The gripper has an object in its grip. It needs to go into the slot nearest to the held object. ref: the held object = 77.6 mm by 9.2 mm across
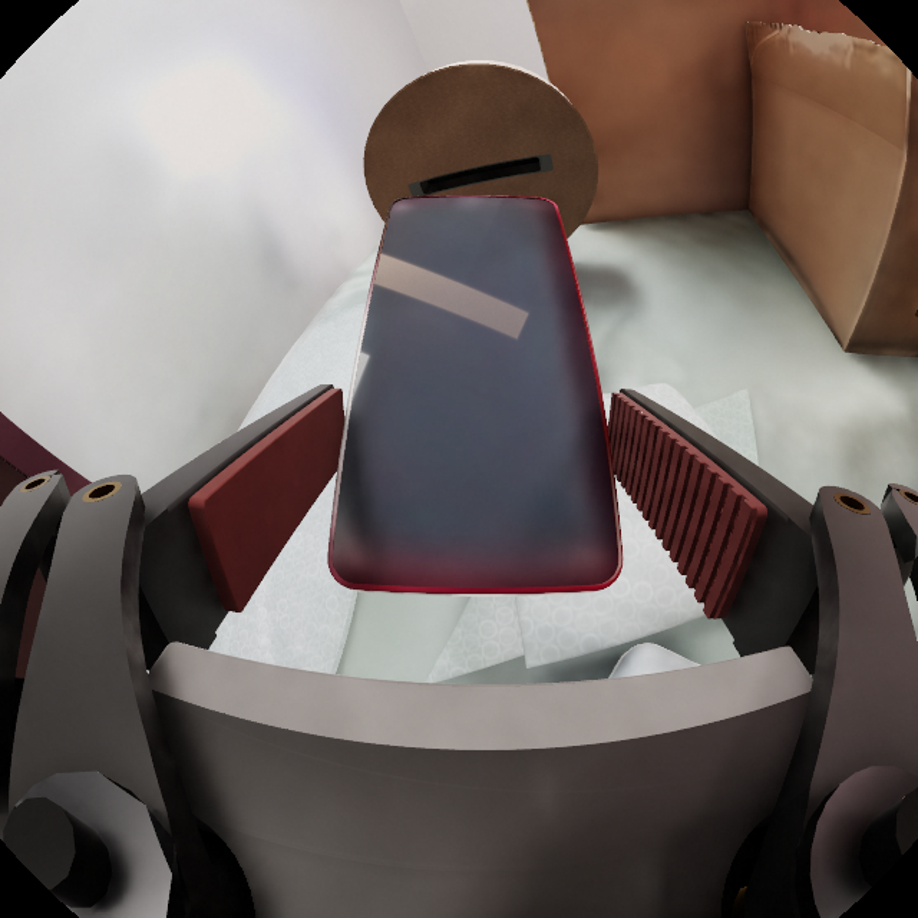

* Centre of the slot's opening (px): (479, 174)
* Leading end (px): (473, 202)
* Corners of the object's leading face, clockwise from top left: (398, 196), (548, 197), (545, 212), (401, 211)
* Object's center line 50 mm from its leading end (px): (474, 265)
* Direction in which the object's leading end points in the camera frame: [0.02, -0.92, 0.39]
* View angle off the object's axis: 30.9°
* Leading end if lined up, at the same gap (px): (469, 221)
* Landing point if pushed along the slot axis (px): (482, 159)

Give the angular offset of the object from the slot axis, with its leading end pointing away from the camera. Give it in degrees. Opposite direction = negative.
-7.1

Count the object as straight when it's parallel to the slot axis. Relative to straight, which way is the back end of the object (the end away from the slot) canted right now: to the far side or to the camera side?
Far side

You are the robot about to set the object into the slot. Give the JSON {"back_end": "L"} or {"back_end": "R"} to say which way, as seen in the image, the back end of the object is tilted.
{"back_end": "R"}

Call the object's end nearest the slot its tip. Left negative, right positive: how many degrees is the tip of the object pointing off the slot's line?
-6.3°

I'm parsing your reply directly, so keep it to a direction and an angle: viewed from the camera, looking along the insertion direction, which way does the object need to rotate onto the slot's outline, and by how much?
counterclockwise 16.2°

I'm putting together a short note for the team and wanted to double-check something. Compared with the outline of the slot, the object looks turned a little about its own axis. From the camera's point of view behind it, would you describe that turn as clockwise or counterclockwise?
Clockwise

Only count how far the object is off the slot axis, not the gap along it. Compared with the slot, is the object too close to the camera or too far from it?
Too close

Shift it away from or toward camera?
Away
